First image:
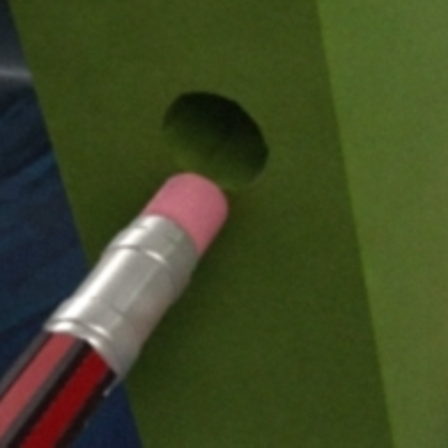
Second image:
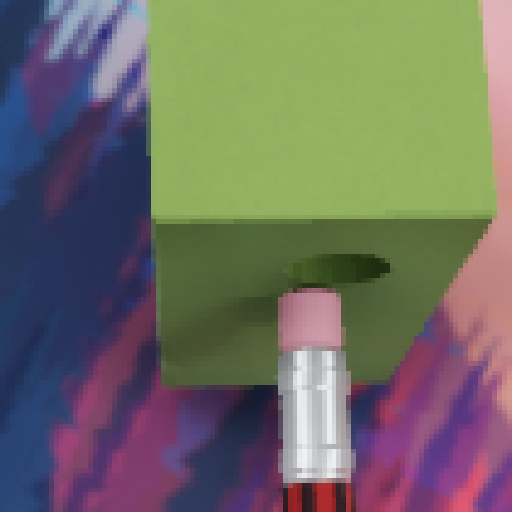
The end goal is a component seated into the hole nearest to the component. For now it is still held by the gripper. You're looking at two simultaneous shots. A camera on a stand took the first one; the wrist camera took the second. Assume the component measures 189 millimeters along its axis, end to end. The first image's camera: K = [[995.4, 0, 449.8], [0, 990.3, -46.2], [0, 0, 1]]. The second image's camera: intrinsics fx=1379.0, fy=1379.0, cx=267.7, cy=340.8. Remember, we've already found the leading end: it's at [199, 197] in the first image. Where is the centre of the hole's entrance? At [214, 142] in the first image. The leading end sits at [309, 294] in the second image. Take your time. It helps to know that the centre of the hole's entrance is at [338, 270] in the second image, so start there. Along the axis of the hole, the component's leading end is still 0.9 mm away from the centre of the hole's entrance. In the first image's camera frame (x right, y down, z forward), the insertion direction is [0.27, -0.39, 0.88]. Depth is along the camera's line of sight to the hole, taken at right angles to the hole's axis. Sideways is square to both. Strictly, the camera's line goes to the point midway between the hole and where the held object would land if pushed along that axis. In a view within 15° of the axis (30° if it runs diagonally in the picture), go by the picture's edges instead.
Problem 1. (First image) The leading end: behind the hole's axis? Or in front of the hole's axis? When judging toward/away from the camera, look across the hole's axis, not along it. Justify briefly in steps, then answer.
The first image: leading end at [199, 197], hole at [214, 142]
The second image: leading end at [309, 294], hole at [338, 270]
Let g be the gap along the axis, d the offset away from the first image's camera, and s the offset to the right in the first image
s ≈ 2.5 mm
In the first image it looks 5.2 mm out along the axis: 0.7 g + 0.71 d - 0.01 s = 5.2
In the second image it looks 2.6 mm out along the axis: 0.95 g + 0.19 d + 0.23 s = 2.6
Solving: g = 0.8 mm, d = 6.5 mm
So: behind
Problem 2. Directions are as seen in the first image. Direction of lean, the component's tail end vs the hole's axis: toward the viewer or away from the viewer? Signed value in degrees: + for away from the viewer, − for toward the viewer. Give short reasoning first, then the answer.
If it were straight, the component would be seen about 47° from end-on
It's seen about 49° from end-on
Its tail end leans 49 - 47 = 2° away from the viewer, so its leading end points toward the viewer
So: 2
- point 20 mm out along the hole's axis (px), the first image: [99, 274]
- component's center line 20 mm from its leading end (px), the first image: [87, 346]
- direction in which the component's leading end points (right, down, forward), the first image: [0.26, -0.43, 0.86]
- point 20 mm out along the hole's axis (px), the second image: [347, 446]
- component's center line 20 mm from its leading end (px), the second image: [316, 466]
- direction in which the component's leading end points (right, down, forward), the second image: [-0.04, -0.98, 0.20]
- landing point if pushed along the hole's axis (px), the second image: [309, 287]
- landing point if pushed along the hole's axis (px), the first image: [203, 192]
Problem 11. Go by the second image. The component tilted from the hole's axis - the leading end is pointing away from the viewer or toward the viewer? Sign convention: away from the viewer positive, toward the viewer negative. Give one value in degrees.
-3
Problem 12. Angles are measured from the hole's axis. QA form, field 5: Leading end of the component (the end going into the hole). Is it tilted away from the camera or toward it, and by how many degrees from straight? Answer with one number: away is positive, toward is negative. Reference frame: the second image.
-3°
